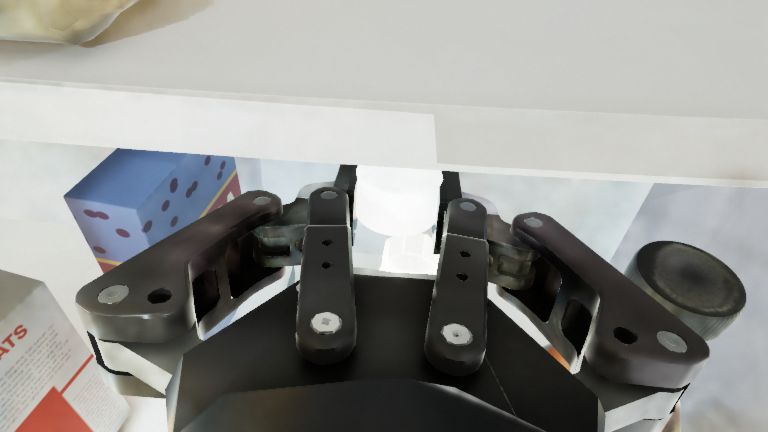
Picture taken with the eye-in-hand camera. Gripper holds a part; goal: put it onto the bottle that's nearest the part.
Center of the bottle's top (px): (412, 252)
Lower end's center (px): (395, 210)
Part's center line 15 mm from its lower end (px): (399, 175)
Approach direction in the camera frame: [-0.06, 0.74, 0.67]
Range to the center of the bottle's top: 18.9 cm
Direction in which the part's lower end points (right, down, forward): [-0.07, 0.81, 0.59]
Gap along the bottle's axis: 23.7 mm
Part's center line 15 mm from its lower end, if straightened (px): (399, 177)
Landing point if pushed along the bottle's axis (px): (391, 255)
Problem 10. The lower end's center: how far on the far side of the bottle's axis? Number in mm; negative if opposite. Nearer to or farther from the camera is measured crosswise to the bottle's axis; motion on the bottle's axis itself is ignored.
-3.1
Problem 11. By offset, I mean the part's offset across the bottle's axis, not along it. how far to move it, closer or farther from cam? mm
farther, 3.1 mm
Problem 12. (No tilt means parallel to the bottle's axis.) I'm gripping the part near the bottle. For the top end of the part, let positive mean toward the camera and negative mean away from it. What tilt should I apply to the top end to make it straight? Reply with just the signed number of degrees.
6
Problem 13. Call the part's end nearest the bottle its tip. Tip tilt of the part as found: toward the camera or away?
As found, the tip is tilted 6° toward the camera.
